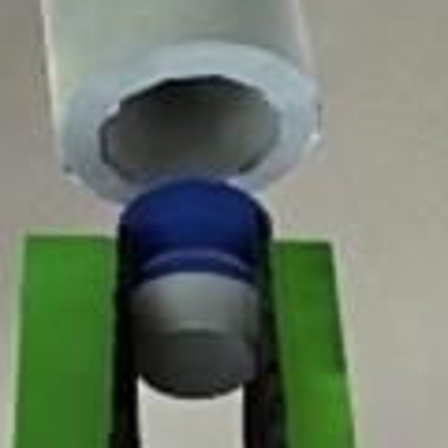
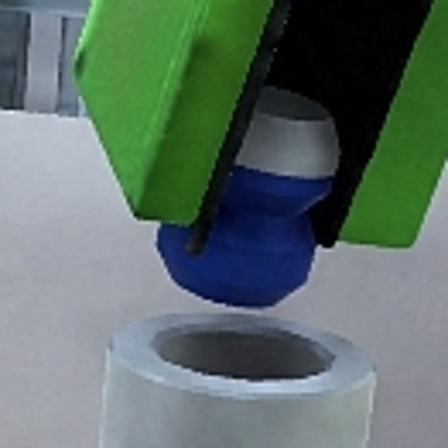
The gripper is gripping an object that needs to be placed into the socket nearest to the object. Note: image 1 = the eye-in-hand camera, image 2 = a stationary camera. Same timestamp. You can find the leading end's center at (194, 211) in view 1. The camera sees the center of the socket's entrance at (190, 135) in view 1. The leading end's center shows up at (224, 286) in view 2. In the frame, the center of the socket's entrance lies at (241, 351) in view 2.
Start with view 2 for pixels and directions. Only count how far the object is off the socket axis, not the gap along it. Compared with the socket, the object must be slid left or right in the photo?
Right
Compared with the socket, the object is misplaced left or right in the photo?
Left
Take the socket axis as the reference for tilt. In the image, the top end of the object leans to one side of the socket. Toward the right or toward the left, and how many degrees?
Toward the right, 8.7°
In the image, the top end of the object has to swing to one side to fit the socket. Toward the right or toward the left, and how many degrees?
Toward the left, 8.7°
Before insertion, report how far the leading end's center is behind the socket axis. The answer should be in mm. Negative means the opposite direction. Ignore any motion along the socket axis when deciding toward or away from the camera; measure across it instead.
+4.8
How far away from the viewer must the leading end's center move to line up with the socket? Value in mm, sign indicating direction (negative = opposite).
-4.8
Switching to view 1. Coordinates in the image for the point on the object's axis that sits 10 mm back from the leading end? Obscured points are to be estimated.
(195, 305)
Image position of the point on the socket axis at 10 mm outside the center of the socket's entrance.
(206, 234)
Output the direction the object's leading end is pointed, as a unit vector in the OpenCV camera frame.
[-0.02, -0.79, 0.62]
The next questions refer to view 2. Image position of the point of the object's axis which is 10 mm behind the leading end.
(254, 172)
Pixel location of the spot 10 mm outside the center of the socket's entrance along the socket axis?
(254, 232)
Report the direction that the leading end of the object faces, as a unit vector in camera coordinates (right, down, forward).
[-0.20, 0.88, 0.42]
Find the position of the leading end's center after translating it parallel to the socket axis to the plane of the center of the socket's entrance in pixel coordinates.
(219, 331)
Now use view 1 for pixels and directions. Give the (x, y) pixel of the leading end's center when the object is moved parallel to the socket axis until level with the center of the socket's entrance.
(189, 173)
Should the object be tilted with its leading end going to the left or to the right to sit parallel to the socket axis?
left
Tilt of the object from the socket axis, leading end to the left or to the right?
right
